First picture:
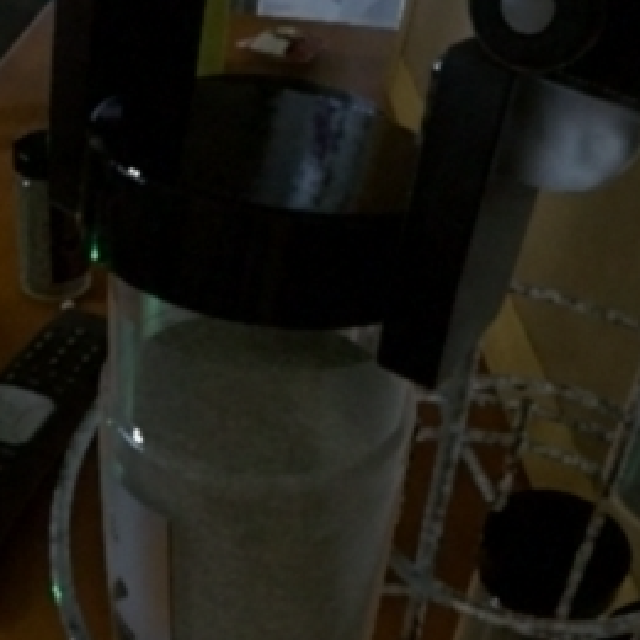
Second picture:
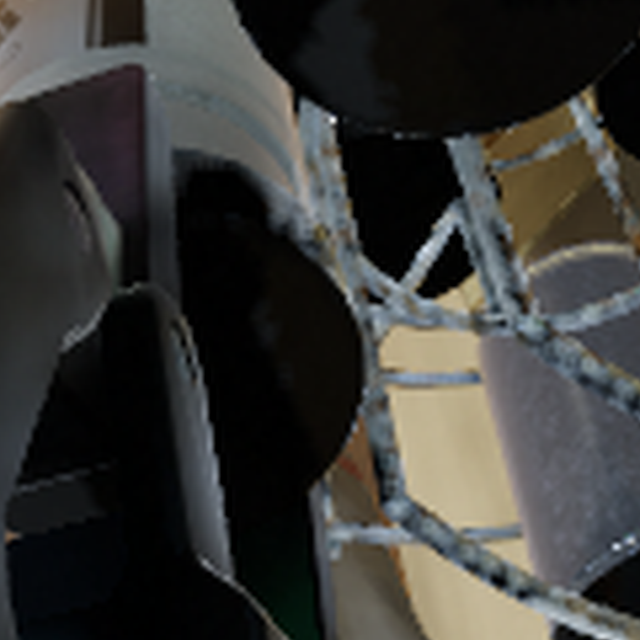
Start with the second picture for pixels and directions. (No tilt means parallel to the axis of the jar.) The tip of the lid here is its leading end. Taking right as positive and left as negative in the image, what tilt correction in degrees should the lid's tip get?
5°
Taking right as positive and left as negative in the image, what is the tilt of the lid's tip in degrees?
-5°
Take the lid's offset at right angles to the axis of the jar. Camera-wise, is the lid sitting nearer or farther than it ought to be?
nearer
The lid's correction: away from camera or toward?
Away from the camera.
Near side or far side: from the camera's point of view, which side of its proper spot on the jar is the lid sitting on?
Near side
